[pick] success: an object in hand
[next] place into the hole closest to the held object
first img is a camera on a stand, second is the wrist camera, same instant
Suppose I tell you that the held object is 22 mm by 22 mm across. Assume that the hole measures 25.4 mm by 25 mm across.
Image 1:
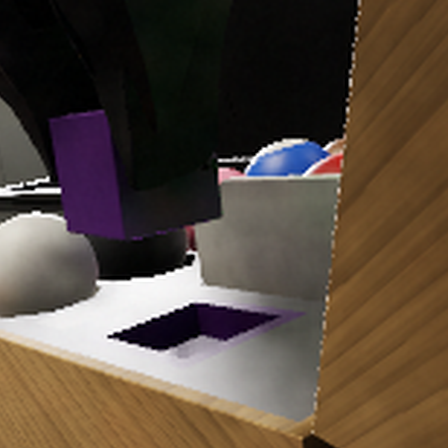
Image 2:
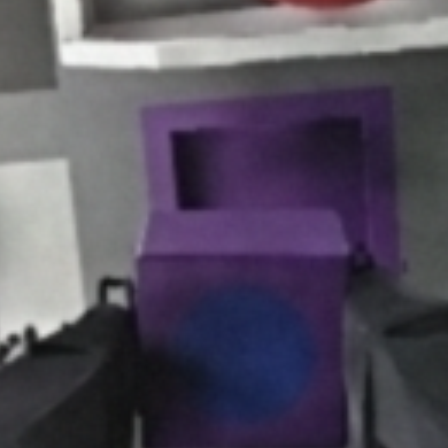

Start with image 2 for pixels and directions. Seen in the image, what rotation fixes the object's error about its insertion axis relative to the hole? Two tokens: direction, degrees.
anticlockwise 3
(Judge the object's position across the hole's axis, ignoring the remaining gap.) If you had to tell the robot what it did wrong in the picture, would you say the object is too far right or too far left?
I'd say it's too far left.
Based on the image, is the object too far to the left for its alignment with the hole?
Yes
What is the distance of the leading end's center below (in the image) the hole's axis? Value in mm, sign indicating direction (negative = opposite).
+5
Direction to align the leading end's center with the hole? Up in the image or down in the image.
up
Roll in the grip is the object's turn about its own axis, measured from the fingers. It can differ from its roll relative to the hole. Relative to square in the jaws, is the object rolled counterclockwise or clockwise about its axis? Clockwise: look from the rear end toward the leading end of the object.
clockwise
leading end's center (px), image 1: (143, 225)
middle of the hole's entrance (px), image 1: (190, 326)
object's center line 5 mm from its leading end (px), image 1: (140, 199)
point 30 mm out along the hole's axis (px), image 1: (167, 175)
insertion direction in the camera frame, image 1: [0.15, 0.96, 0.25]
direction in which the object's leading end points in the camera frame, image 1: [0.12, 0.96, 0.25]
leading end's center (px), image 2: (242, 300)
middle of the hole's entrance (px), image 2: (274, 219)
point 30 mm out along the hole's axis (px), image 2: (275, 283)
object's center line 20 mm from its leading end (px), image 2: (243, 350)
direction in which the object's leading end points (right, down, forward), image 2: [0.01, -0.31, 0.95]
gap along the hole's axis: 21 mm
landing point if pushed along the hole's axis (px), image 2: (244, 253)
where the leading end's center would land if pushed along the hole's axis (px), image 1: (161, 330)
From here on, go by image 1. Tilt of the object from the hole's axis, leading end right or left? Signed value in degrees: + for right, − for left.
-2
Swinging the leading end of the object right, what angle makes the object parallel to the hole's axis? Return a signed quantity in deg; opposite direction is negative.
+2
